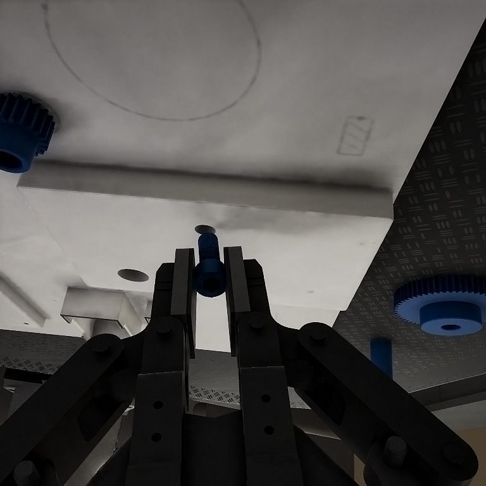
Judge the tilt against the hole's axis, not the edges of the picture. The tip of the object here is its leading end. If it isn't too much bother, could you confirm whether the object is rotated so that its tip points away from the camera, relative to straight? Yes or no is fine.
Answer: Yes
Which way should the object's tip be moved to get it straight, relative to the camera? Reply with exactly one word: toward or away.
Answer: toward
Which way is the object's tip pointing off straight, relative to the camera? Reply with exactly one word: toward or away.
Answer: away
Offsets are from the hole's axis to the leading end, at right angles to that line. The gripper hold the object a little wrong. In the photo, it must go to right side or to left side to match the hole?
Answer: Left side
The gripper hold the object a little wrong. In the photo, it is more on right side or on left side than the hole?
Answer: Right side
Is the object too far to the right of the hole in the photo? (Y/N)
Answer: Y
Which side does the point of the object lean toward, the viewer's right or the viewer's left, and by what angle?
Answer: The viewer's left, 8°
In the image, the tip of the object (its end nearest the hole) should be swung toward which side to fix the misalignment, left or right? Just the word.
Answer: right
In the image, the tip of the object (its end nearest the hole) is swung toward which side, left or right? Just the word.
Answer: left
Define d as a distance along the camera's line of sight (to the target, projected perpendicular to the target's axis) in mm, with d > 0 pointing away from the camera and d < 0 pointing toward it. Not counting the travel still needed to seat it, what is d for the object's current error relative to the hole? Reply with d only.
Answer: -5
